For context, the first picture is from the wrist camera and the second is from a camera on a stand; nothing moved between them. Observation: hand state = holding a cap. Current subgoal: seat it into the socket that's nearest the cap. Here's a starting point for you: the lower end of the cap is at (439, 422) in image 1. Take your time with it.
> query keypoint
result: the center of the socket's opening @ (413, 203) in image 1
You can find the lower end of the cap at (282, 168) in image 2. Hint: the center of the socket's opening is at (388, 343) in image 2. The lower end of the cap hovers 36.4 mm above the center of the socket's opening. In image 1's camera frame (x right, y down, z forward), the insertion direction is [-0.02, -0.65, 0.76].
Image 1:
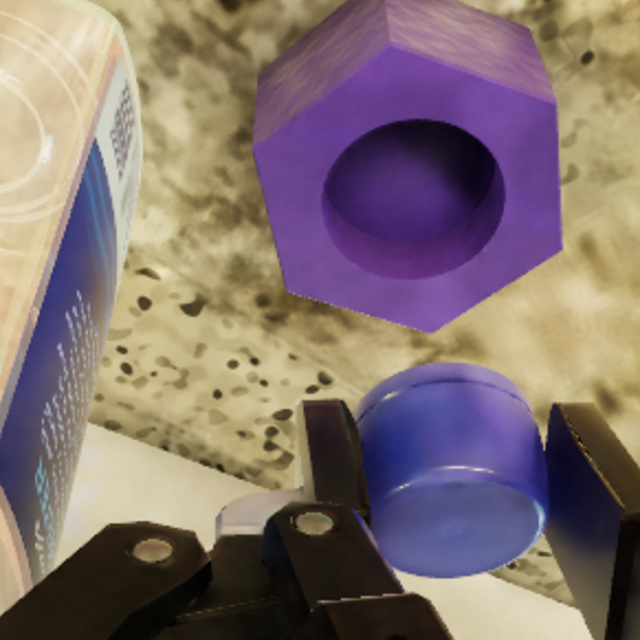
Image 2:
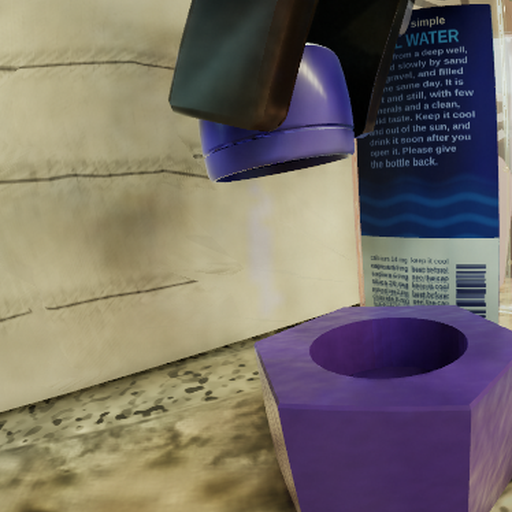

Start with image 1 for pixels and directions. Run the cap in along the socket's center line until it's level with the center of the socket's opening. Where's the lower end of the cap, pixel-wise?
(422, 293)
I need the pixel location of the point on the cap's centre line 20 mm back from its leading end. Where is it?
(453, 522)
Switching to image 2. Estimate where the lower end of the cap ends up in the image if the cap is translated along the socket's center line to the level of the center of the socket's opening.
(298, 341)
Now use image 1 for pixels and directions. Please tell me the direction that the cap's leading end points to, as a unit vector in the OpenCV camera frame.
[-0.04, -0.74, 0.68]
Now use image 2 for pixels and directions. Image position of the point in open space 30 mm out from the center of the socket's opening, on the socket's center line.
(380, 195)
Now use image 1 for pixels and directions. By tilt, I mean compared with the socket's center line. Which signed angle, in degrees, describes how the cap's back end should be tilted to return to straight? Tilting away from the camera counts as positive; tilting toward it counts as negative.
-7°
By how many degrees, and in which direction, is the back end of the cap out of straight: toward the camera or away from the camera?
7°, away from the camera
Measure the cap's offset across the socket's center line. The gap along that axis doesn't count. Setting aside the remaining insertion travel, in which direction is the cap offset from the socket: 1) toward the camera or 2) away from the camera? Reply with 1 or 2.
2
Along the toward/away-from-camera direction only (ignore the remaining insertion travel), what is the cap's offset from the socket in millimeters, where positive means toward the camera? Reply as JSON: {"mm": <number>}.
{"mm": -20}
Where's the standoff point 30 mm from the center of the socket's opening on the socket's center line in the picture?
(427, 303)
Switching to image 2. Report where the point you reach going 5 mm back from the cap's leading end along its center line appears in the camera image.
(278, 144)
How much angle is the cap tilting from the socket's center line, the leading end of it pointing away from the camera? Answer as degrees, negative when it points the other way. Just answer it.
-2
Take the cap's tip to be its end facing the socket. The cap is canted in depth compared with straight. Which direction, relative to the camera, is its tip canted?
Toward the camera
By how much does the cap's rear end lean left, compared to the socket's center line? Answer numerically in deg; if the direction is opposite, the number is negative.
7
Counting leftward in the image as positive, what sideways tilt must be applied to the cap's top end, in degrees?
-7°
